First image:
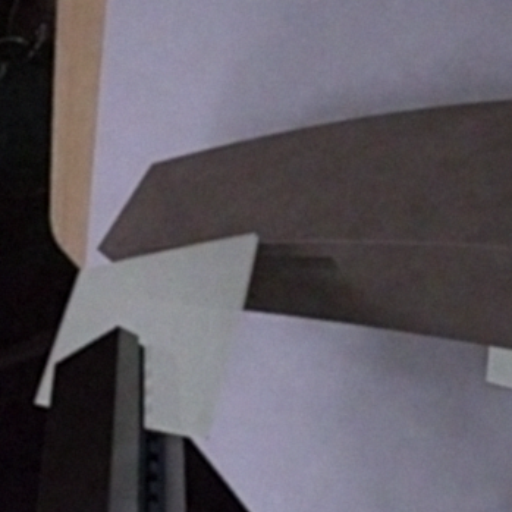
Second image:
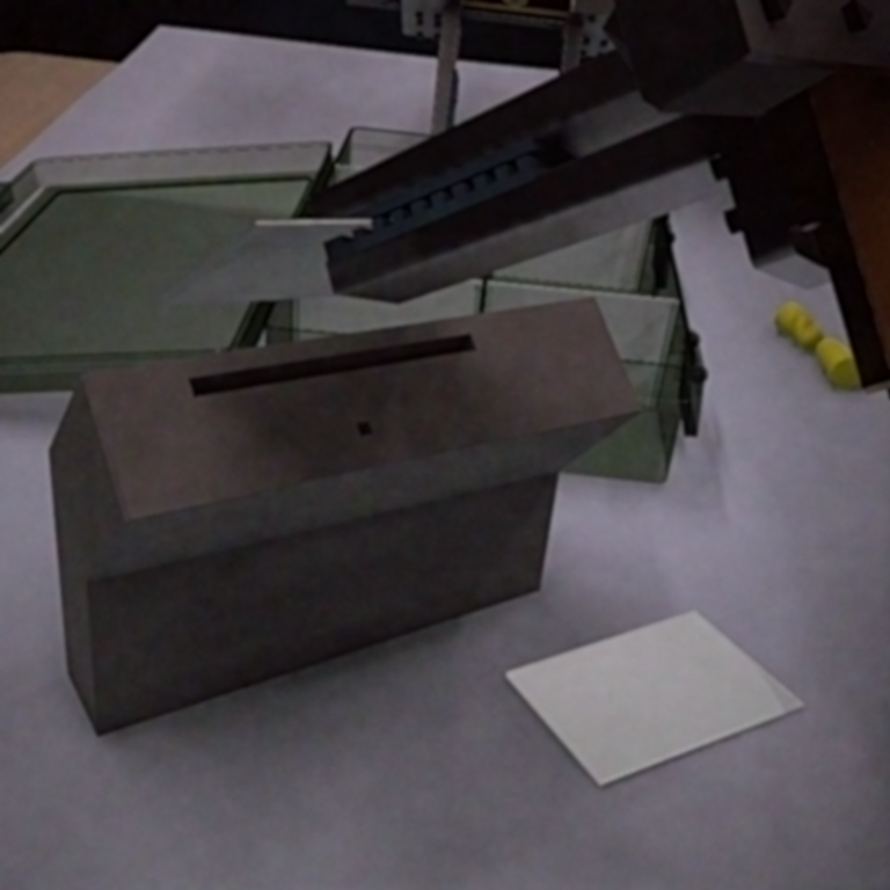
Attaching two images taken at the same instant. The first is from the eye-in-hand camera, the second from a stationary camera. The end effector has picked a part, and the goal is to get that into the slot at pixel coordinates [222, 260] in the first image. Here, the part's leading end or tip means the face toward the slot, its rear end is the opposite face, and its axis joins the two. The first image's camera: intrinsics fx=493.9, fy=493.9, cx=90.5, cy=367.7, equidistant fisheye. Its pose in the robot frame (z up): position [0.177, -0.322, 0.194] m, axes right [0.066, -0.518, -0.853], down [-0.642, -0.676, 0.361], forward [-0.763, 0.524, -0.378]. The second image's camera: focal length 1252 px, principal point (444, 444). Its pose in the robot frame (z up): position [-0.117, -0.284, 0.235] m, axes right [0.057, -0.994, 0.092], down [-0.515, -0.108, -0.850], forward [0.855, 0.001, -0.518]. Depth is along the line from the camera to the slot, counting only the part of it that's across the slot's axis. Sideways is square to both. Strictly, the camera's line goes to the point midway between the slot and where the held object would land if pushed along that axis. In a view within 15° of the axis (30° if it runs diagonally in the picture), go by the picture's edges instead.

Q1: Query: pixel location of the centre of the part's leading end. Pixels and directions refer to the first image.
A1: (153, 254)
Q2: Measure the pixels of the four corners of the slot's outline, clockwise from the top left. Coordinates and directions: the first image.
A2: (139, 257), (332, 256), (340, 270), (148, 265)
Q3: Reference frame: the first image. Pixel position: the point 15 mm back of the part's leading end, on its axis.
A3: (136, 312)
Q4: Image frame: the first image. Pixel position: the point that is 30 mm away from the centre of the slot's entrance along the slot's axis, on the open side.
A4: (164, 367)
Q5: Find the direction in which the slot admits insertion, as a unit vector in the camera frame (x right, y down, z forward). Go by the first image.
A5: [0.51, -0.85, 0.12]
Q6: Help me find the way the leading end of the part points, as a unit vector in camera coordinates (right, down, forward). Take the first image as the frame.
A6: [0.29, -0.94, 0.16]
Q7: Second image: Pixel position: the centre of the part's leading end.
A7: (297, 296)
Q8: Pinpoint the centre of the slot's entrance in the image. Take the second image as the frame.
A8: (341, 363)
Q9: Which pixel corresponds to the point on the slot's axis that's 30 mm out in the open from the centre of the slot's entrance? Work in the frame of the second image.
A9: (399, 293)
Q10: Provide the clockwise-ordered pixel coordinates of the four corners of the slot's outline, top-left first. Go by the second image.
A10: (187, 378), (470, 333), (477, 350), (194, 397)
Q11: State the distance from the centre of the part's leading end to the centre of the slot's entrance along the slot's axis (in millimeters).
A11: 8 mm
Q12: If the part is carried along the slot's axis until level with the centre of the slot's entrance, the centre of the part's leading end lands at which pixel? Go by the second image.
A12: (285, 313)
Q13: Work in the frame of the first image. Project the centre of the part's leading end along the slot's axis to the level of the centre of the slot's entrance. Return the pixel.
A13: (167, 229)
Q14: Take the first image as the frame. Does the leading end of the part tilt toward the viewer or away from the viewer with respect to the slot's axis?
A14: Away
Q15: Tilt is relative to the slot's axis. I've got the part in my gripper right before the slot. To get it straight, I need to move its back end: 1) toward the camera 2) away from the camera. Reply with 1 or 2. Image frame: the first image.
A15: 2
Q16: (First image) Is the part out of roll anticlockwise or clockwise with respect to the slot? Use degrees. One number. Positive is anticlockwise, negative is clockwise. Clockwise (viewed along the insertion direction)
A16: -1
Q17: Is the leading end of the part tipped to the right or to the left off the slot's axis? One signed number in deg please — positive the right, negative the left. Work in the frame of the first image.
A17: -13
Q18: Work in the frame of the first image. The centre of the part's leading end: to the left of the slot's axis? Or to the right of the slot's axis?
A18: Left
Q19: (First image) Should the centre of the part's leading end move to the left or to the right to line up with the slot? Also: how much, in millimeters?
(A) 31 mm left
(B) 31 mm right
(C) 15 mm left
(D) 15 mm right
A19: D
